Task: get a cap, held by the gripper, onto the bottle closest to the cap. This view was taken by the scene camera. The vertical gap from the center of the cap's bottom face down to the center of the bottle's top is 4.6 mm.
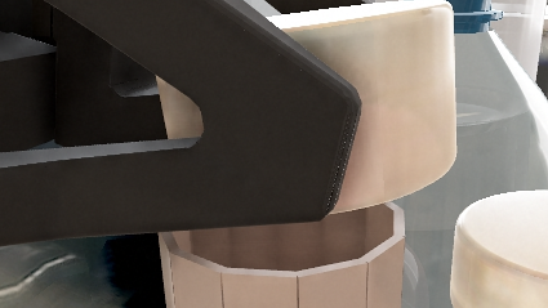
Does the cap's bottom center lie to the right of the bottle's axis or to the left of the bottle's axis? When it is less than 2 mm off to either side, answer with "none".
Right
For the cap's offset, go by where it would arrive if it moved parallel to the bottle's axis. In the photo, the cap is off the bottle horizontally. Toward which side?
The right side
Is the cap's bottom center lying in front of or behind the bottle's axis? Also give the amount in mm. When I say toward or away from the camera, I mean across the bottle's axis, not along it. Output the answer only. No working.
6.0 mm behind
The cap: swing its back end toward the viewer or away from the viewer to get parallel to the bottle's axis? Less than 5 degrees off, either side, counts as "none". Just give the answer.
none
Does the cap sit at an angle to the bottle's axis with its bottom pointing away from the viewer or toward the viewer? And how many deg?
3 degrees toward
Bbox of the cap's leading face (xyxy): [179, 136, 455, 223]
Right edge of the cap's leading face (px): (452, 155)
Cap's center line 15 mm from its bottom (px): (303, 67)
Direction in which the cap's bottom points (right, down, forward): [0.12, 0.94, 0.33]
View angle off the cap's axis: 73 degrees
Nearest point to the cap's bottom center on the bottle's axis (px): (281, 186)
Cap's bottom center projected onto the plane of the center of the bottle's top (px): (315, 201)
